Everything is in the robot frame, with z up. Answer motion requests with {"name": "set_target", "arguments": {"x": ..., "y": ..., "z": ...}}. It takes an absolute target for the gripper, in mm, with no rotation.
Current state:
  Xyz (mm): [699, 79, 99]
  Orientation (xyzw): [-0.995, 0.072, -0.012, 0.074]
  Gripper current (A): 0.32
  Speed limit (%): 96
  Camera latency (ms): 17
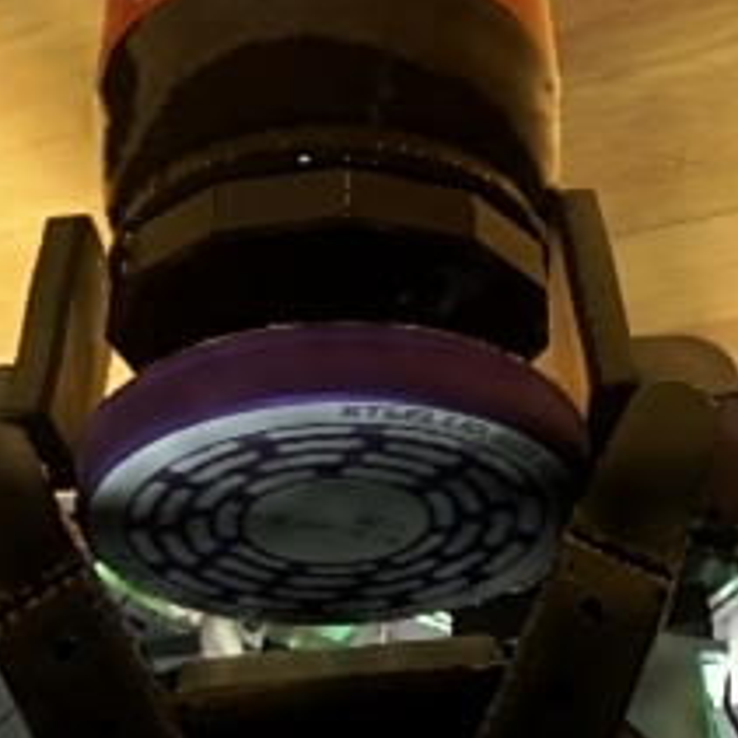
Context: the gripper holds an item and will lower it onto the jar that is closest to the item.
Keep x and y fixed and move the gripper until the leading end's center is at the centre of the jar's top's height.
{"name": "set_target", "arguments": {"x": 699, "y": 79, "z": 83}}
